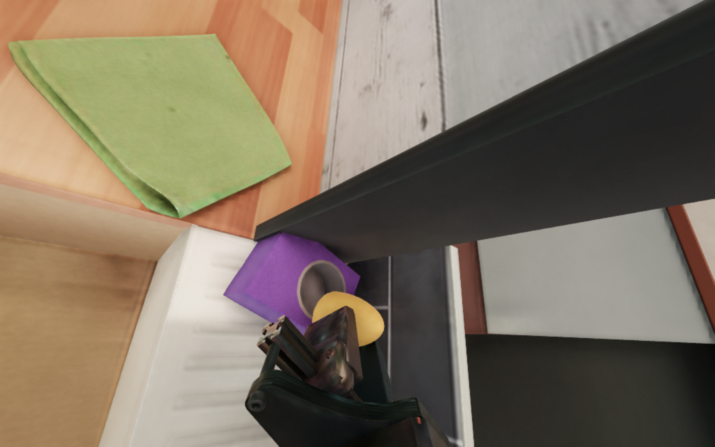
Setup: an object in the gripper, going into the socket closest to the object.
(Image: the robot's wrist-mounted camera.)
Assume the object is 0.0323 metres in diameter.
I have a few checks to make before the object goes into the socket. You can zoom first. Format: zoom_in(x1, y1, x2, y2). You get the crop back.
zoom_in(240, 230, 420, 410)
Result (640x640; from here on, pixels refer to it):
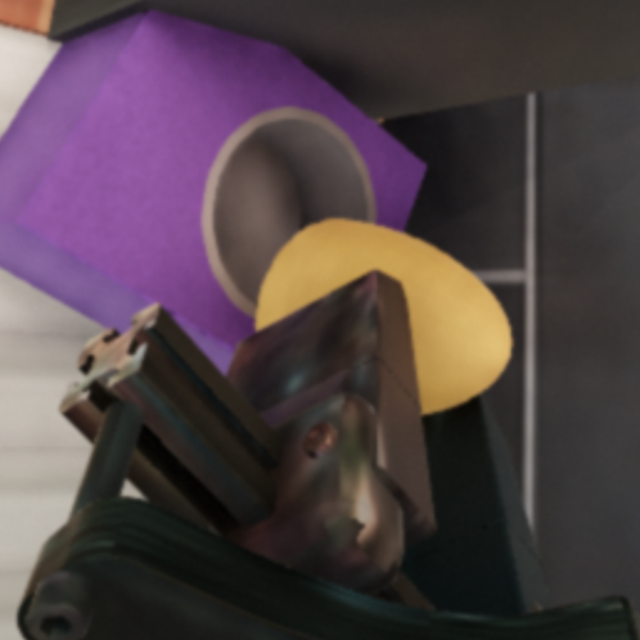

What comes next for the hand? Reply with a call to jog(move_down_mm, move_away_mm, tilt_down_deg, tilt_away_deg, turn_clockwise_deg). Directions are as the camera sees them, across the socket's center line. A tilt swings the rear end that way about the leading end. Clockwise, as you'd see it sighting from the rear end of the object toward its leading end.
jog(-17.1, -5.6, -6, 2, 0)
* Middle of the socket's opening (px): [295, 214]
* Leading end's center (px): [331, 311]
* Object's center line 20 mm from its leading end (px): [402, 326]
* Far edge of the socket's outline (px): [368, 215]
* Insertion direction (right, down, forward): [-0.69, 0.22, 0.69]
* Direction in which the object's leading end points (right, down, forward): [-0.66, 0.13, 0.74]
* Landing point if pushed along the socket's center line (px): [319, 310]
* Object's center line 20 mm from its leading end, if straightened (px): [406, 313]
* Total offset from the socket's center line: 18.0 mm
